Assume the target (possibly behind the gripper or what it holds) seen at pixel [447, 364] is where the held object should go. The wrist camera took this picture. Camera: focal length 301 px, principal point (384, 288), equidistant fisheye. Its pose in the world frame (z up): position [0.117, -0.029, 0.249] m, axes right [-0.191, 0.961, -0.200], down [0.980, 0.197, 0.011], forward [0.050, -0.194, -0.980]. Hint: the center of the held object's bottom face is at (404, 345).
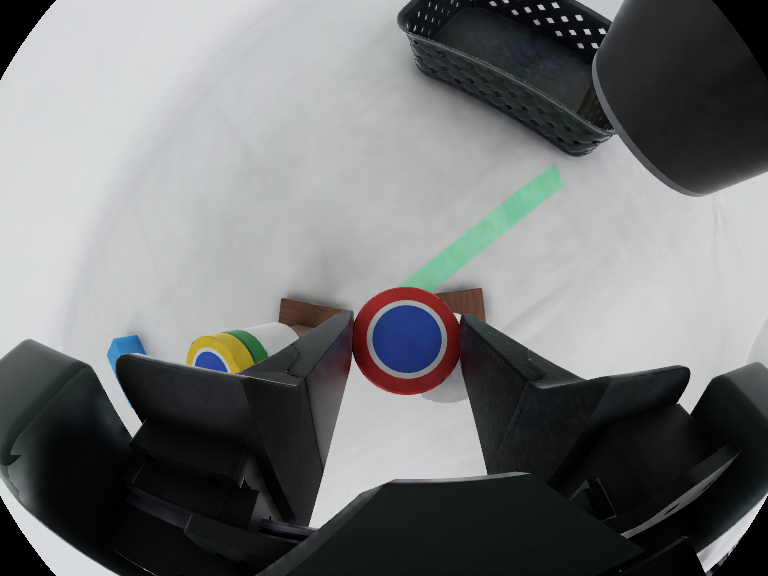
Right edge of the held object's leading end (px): (454, 348)
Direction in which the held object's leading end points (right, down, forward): [-0.01, 0.38, 0.93]
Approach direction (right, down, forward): [0.20, -0.01, 0.98]
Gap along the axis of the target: 16 mm
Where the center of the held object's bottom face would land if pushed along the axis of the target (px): (409, 338)
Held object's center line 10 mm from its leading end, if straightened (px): (400, 350)
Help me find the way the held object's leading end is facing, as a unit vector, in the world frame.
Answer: [0.42, -0.12, -0.90]
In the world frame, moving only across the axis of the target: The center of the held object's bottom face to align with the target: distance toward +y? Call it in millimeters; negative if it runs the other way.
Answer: 19
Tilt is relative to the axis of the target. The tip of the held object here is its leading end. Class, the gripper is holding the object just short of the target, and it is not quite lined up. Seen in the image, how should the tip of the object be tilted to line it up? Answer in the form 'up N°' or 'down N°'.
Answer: up 23°
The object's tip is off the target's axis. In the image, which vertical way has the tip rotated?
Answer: Down
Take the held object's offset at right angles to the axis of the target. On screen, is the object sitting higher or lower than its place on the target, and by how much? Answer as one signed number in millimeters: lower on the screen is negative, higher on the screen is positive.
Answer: +12 mm
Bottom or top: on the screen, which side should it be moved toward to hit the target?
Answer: bottom
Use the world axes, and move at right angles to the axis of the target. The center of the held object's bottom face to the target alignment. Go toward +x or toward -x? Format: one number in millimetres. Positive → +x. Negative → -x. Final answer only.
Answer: 8
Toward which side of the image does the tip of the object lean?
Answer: Left
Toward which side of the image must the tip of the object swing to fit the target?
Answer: Right
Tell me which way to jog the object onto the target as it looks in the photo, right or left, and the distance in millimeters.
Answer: Right, 18 millimeters
